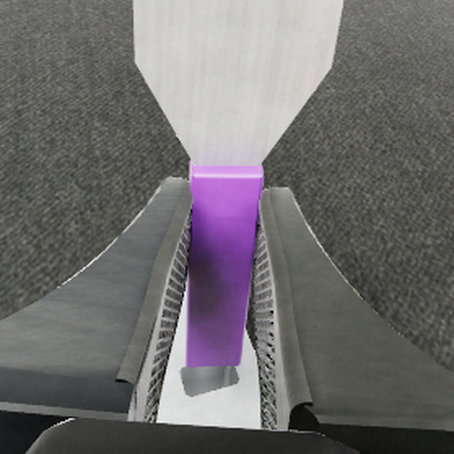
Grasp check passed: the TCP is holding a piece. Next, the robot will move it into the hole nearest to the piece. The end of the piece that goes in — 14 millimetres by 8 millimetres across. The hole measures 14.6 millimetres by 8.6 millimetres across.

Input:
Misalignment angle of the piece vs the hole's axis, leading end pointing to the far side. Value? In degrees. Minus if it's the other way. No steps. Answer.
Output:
-5

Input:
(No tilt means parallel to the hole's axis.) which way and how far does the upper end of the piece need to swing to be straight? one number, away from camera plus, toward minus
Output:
-5°

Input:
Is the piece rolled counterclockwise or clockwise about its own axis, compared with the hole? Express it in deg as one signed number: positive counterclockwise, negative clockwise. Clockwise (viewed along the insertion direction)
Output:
-15

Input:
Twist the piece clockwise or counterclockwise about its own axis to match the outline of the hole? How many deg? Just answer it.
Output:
counterclockwise, 15°
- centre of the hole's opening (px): (209, 375)
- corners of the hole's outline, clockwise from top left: (177, 368), (230, 353), (240, 383), (186, 398)
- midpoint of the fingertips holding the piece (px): (223, 210)
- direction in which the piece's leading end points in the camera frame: [-0.07, 0.80, 0.59]
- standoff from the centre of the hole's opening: 10.8 mm
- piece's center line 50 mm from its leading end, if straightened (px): (223, 223)
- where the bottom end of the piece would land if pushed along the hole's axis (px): (210, 376)
